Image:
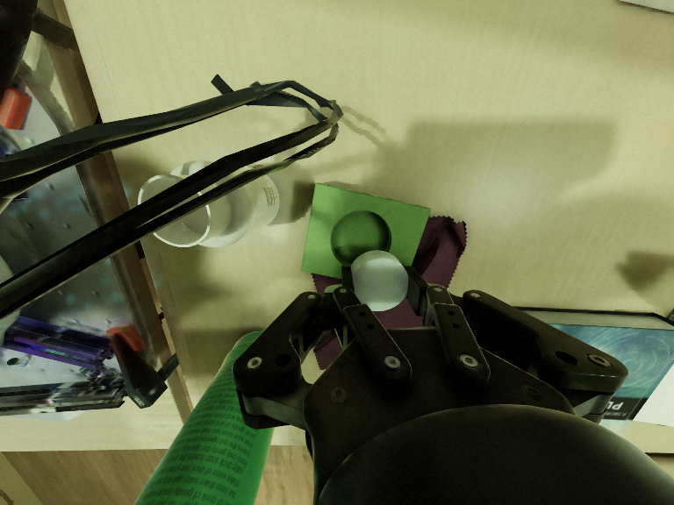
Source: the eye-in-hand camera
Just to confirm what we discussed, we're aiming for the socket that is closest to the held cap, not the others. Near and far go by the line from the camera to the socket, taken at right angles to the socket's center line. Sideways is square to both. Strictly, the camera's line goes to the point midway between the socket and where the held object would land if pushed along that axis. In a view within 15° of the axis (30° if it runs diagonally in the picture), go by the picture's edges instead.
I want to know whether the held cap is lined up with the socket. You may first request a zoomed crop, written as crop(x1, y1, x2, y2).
crop(270, 150, 490, 370)
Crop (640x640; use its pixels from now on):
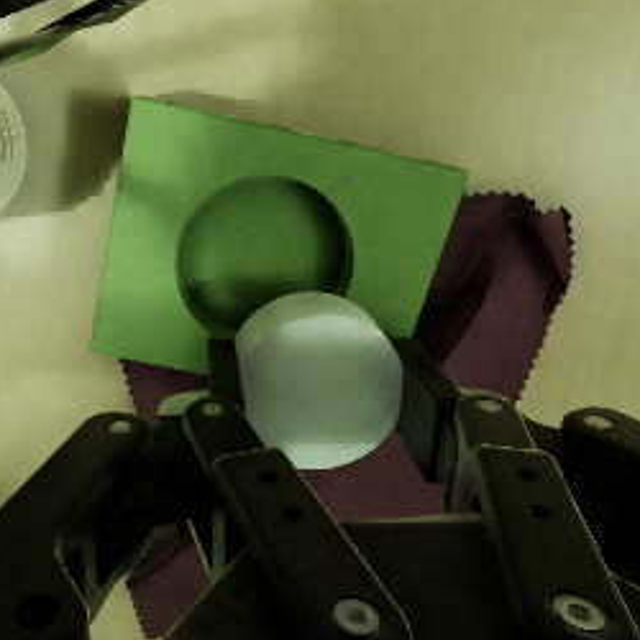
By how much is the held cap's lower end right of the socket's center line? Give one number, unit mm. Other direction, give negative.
1.9
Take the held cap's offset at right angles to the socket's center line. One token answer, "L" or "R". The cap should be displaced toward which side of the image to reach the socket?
L
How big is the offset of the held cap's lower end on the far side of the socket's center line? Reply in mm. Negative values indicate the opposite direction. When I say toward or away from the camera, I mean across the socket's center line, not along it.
31.7
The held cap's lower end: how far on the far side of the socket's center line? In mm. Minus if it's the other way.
31.7
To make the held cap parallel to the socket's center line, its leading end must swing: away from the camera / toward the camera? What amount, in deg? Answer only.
0.0 deg
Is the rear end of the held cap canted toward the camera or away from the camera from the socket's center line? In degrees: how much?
0.0 deg
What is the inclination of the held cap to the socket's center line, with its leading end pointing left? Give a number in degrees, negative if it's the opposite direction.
0.9
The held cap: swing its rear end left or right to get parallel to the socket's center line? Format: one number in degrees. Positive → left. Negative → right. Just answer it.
0.9
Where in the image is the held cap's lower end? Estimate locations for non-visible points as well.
(306,365)
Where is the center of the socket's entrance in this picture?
(264,265)
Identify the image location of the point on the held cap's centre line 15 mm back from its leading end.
(316,390)
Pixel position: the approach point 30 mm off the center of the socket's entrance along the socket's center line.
(276,302)
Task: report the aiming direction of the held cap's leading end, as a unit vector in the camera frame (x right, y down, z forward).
[0.00, -0.32, 0.95]
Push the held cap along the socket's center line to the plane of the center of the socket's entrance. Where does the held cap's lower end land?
(306,364)
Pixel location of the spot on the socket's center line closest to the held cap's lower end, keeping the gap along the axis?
(264,266)
